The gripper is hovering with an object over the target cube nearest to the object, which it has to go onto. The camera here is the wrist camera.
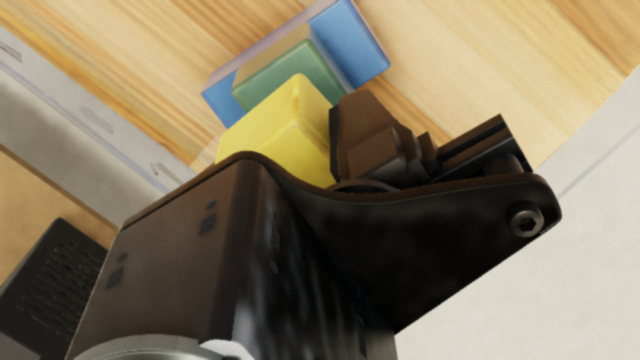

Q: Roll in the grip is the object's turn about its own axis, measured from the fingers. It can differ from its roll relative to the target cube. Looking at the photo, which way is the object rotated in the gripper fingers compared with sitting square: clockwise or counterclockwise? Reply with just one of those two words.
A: counterclockwise
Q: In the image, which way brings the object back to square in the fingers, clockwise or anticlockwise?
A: clockwise
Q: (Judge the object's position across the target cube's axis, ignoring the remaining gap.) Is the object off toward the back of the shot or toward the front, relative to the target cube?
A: Toward the back
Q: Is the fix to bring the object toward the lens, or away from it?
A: Toward the lens, 2.3 mm.
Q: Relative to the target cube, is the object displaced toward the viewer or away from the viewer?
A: Away from the viewer
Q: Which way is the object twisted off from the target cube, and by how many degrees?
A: Counterclockwise, 6°
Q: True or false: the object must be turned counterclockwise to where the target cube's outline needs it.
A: False
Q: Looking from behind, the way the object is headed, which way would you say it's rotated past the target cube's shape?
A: Counterclockwise.
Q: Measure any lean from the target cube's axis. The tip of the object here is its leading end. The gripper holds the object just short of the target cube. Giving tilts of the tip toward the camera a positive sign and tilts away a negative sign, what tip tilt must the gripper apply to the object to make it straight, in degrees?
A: -8°
